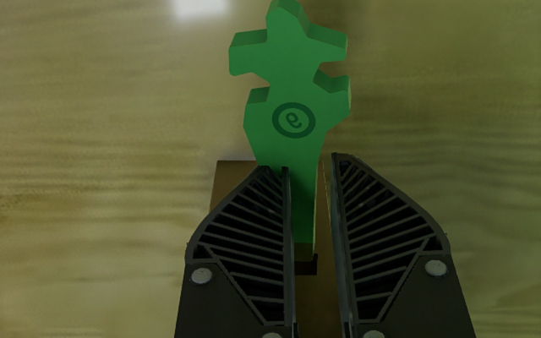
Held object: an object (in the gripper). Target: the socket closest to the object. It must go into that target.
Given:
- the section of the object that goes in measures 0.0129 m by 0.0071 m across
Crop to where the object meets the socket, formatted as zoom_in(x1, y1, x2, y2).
zoom_in(210, 110, 390, 290)
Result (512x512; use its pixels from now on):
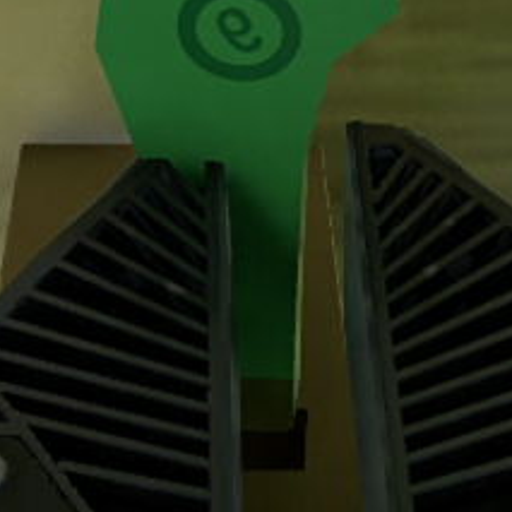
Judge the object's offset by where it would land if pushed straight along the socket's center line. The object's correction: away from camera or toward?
Away from the camera.
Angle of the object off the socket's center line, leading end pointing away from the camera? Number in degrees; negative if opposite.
+10
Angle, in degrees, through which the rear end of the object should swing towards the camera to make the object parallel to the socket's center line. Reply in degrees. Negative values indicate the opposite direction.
-10
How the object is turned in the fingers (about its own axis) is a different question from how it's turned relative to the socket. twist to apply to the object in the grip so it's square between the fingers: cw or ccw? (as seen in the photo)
ccw
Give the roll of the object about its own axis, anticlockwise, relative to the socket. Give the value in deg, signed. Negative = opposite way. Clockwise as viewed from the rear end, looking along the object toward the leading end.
-8
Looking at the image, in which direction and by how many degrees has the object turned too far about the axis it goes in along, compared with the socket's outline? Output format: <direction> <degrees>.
clockwise 8
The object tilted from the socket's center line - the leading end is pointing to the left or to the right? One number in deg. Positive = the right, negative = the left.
+1
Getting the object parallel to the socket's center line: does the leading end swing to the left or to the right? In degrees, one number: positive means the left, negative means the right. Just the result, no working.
+1
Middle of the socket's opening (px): (235, 438)
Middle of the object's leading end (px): (234, 410)
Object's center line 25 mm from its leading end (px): (233, 242)
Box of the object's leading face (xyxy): [174, 382, 292, 440]
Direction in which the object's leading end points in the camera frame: [0.03, 0.77, 0.64]
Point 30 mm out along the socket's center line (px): (240, 210)
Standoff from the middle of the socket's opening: 4 mm
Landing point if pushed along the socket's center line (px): (233, 442)
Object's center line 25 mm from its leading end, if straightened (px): (238, 218)
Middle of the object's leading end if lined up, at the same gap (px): (236, 407)
